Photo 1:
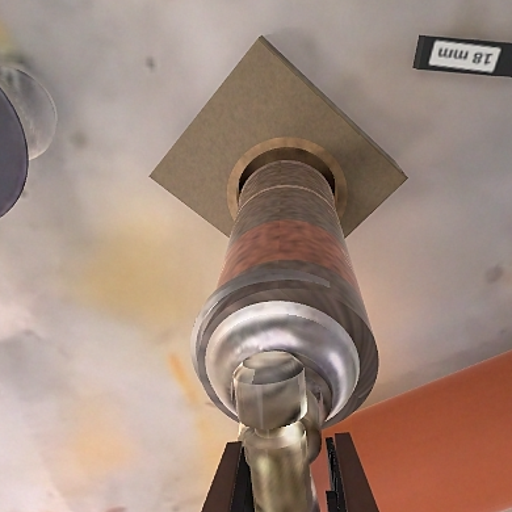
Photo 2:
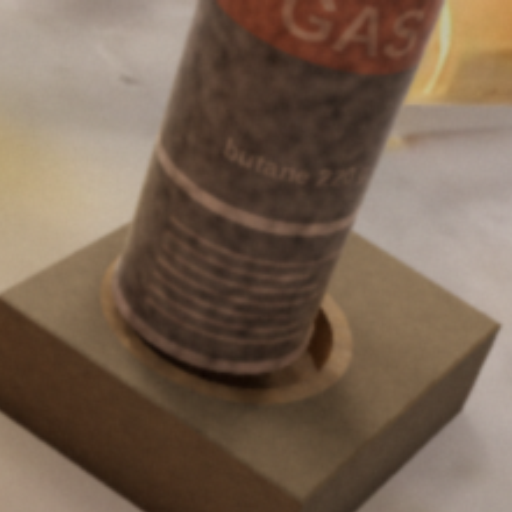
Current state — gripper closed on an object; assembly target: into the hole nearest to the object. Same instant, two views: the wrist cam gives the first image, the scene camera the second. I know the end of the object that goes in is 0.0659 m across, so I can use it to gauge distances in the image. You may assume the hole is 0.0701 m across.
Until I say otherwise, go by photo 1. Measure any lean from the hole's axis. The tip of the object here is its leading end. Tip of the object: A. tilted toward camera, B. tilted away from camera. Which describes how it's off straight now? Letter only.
B
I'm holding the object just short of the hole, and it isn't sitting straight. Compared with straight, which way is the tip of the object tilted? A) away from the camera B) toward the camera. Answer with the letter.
A
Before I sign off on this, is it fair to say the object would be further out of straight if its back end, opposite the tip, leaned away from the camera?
No
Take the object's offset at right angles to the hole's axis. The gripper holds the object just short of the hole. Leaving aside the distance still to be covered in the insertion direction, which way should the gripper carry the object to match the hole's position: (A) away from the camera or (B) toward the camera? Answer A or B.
B
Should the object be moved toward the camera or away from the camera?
toward the camera
